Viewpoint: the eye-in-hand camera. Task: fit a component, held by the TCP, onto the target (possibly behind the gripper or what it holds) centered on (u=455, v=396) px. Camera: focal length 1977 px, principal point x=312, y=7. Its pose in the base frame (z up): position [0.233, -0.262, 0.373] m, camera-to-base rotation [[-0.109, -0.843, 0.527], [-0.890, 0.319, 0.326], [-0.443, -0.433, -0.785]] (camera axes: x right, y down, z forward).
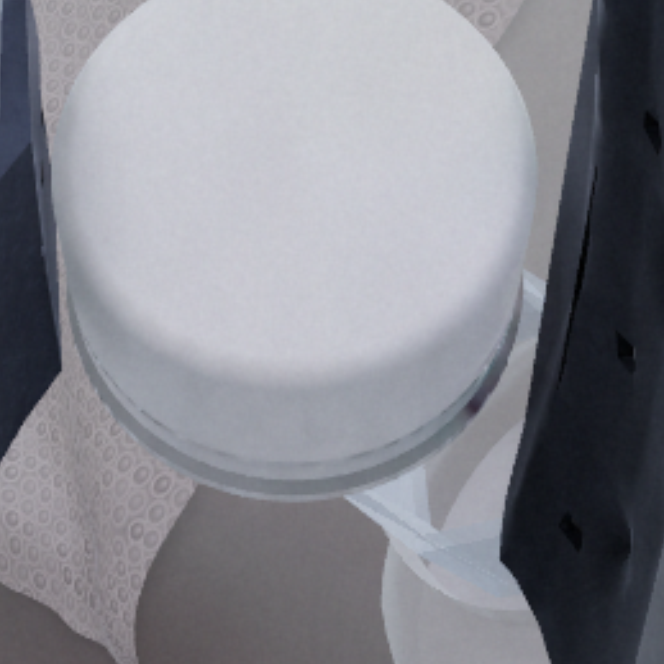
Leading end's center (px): x=295, y=278
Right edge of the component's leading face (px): x=521, y=281
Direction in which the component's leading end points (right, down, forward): [0.00, 0.51, 0.86]
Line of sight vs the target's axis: 28 deg
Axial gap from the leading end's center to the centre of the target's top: 30.2 mm
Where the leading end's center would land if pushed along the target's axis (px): x=458, y=396
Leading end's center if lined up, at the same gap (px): x=291, y=278
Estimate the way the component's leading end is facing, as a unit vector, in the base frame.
[0.02, 0.44, -0.90]
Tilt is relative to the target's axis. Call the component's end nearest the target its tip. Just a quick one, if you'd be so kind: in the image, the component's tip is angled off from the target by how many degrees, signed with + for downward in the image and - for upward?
+2°
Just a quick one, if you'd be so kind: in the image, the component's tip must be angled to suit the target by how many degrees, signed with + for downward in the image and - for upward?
-2°
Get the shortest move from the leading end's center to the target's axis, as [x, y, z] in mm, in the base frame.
[0.1, 0.3, 0.0]
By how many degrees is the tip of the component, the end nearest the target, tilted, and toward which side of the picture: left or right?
26° to the left
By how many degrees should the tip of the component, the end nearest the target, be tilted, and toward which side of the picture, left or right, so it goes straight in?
26° to the right
